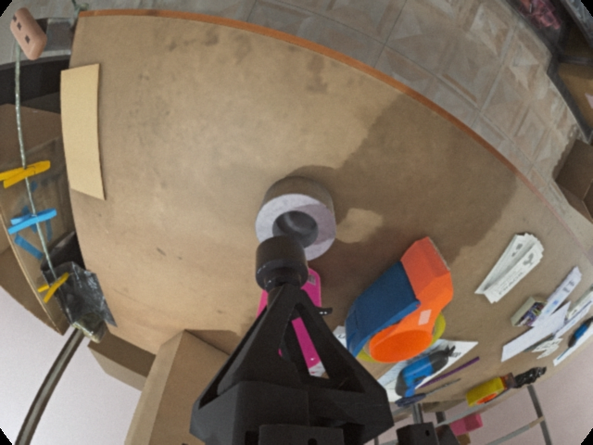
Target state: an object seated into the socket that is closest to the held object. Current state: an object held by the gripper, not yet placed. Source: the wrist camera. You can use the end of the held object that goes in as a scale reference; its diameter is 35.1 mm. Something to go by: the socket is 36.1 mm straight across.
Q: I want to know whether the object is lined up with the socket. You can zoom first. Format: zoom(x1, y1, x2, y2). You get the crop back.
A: zoom(210, 170, 320, 280)
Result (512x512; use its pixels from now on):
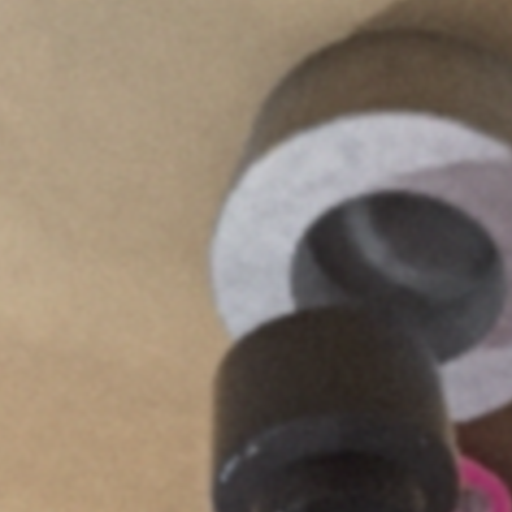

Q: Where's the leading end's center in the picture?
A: (327, 396)

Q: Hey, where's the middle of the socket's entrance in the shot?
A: (397, 285)

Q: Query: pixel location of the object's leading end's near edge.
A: (338, 306)

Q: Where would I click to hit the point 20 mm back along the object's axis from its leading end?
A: (336, 493)

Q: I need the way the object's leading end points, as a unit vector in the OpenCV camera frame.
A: [-0.11, -0.59, 0.80]

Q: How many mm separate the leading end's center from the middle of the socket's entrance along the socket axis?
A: 24.0 mm

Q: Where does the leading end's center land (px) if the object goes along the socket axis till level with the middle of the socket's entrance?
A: (342, 306)

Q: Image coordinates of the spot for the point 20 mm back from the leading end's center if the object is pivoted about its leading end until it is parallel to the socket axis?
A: (311, 486)

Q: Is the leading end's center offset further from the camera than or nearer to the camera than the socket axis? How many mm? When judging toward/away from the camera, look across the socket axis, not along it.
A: further, 5.9 mm

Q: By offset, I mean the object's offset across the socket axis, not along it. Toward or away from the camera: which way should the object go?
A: Toward the camera

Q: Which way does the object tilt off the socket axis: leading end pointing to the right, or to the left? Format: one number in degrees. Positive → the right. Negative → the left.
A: -10

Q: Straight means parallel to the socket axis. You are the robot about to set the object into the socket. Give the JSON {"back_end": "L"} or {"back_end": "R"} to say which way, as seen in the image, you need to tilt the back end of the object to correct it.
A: {"back_end": "L"}

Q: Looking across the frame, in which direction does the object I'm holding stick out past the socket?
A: To the left.

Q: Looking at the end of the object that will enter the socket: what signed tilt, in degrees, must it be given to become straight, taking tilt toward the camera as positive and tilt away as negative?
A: -3°

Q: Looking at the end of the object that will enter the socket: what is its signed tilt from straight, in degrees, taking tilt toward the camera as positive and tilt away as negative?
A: 3°
